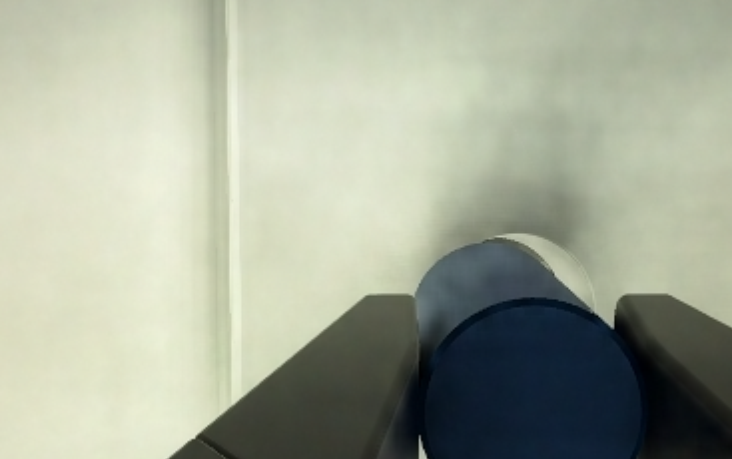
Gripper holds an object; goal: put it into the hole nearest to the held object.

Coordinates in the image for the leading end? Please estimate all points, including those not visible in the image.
(487, 319)
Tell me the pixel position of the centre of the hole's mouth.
(518, 311)
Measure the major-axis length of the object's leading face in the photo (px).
155 px
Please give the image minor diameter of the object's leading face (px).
152 px
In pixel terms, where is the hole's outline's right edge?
(593, 310)
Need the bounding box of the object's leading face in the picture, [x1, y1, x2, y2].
[410, 242, 564, 395]
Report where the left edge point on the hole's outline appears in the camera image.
(441, 311)
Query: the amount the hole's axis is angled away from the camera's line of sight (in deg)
12 degrees
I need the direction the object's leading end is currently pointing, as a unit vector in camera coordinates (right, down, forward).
[0.00, -0.13, 0.99]
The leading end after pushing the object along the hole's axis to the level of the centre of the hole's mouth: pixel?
(476, 317)
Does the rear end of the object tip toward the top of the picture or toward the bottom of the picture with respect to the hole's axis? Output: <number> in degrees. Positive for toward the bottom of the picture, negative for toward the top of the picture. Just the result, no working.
6
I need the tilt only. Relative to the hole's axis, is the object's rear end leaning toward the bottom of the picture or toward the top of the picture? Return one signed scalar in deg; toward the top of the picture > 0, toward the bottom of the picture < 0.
-6
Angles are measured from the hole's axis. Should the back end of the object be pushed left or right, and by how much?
Right, 7°
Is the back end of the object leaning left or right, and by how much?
Left, 7°
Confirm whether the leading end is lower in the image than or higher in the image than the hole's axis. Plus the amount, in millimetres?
lower, 1 mm
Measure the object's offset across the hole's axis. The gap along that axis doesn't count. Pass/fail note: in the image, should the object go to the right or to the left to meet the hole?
To the right
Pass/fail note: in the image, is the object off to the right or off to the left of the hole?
Off to the left
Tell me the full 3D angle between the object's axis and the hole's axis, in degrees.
9 degrees
